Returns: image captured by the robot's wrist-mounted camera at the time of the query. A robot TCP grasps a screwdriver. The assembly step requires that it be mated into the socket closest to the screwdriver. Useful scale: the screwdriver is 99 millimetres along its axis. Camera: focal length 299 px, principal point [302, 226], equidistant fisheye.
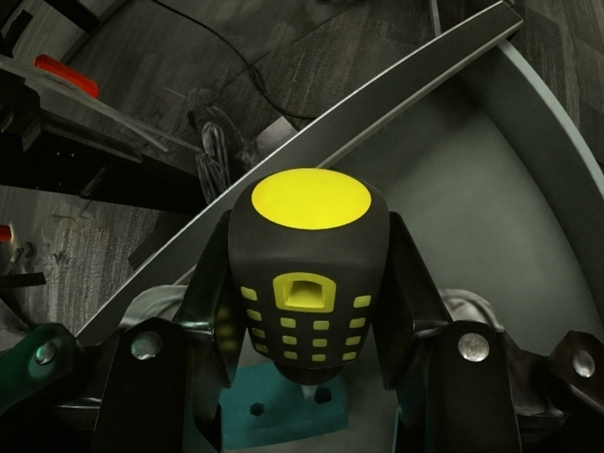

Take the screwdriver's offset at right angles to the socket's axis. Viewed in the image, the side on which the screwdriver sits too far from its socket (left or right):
Left
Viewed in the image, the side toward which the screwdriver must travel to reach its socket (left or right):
Right
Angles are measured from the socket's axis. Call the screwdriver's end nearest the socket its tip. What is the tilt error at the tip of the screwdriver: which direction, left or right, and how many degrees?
Left, 8°
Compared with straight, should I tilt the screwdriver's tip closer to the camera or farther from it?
Closer to the camera.
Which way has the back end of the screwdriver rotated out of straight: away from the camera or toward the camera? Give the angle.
Toward the camera, 9°
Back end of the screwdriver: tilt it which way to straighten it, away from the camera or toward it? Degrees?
Away from the camera, 9°
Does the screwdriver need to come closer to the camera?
No.
